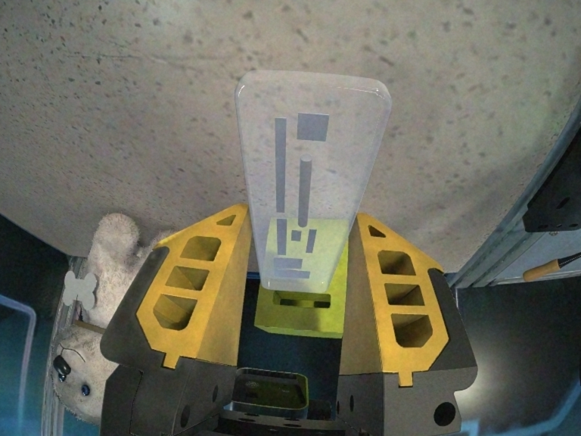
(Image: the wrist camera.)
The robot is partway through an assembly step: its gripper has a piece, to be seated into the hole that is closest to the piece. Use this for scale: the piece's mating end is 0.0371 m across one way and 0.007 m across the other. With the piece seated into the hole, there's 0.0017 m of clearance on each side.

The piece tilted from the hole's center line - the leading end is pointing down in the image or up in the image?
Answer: Down
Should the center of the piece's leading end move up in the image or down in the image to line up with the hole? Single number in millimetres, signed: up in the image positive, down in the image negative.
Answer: 0
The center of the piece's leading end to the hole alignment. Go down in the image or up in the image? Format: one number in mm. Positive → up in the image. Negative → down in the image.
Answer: 0
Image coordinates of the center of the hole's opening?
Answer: [301, 299]
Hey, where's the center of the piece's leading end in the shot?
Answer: [294, 286]
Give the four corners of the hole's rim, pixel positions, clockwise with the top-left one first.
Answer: [273, 290], [331, 294], [330, 308], [272, 304]
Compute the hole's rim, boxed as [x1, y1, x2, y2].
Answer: [272, 290, 331, 308]
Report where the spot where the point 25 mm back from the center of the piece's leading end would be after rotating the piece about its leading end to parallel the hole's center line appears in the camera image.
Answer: [288, 273]
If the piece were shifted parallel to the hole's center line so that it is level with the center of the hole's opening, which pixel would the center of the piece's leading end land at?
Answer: [301, 299]
